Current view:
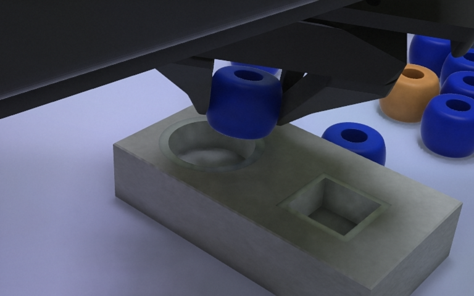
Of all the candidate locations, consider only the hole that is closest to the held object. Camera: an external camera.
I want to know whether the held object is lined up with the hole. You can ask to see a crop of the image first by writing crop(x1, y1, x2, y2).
crop(100, 0, 370, 270)
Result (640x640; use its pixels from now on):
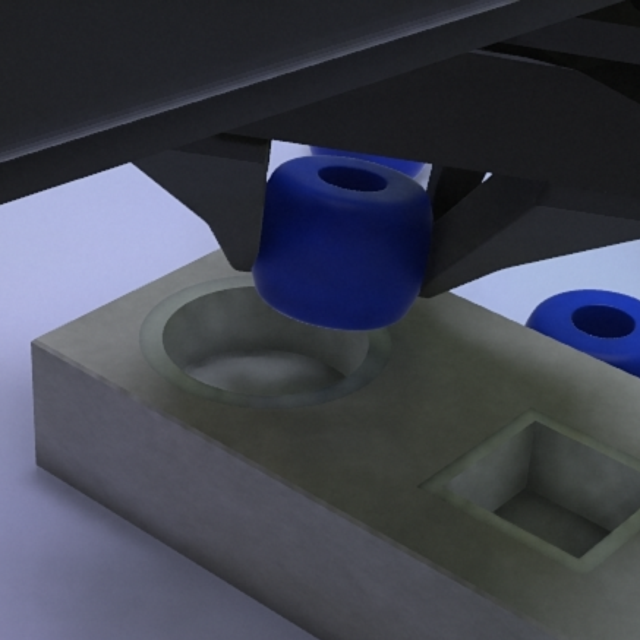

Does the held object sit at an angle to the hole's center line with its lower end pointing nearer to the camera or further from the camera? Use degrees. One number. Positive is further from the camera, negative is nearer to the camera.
-8

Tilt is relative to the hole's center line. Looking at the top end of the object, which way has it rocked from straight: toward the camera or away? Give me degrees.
Away from the camera, 8°
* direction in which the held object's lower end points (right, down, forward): [-0.16, 0.90, 0.40]
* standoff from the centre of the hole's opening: 7.1 mm

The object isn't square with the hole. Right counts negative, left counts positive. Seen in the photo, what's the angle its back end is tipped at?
-6°

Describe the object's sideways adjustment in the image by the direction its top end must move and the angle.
Left, 6°
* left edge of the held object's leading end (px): (253, 291)
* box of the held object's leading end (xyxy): [254, 272, 406, 336]
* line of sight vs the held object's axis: 68 deg
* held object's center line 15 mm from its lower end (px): (346, 215)
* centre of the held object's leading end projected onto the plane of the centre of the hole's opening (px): (327, 340)
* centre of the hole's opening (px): (265, 338)
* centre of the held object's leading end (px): (330, 303)
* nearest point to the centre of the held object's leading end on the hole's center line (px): (267, 300)
